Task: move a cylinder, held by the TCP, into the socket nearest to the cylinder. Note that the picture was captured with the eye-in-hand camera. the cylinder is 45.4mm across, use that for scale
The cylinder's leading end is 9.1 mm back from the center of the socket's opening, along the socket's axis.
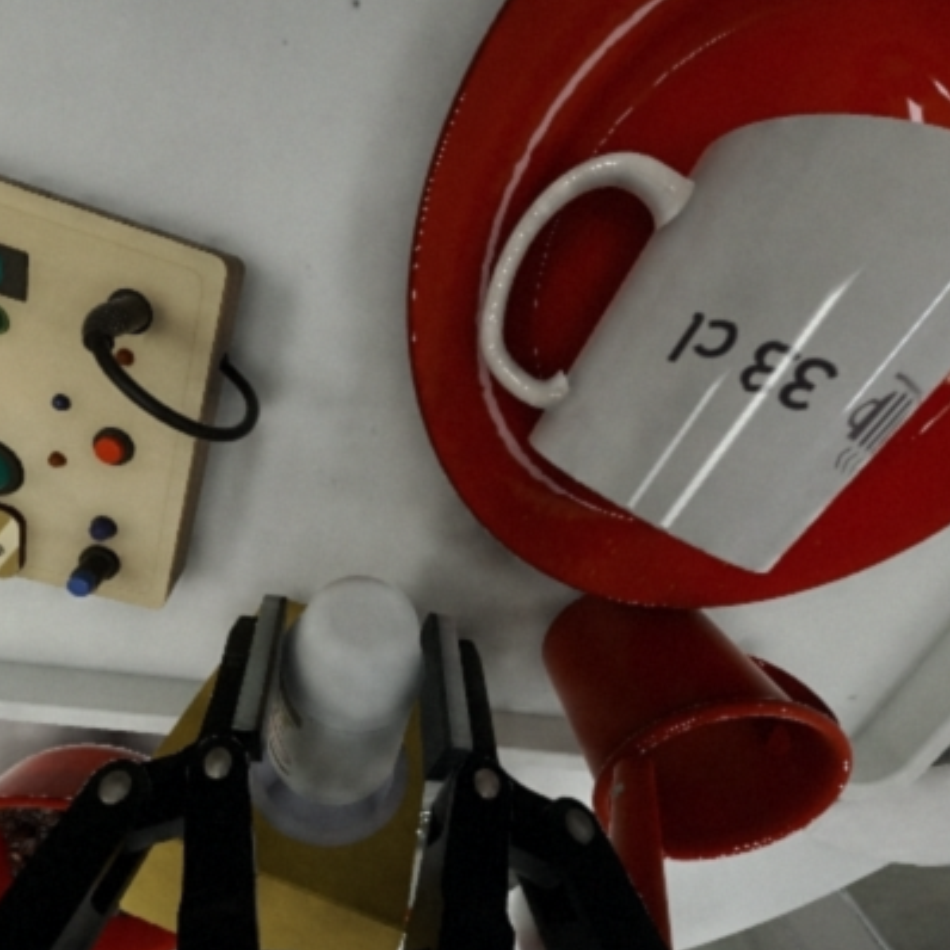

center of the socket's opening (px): (327, 756)
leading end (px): (334, 729)
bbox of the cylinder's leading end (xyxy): [266, 666, 399, 805]
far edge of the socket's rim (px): (336, 701)
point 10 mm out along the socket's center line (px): (330, 736)
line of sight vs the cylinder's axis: 22°
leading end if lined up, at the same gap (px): (330, 738)
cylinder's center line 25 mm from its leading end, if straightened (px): (343, 675)
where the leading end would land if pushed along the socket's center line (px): (330, 747)

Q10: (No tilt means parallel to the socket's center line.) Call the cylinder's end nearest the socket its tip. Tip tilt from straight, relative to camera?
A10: 17° away from the camera.

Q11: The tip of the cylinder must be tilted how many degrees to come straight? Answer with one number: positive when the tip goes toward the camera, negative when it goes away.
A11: +17°

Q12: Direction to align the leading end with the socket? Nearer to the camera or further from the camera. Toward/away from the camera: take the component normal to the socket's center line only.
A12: nearer

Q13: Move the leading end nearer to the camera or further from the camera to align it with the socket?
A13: nearer
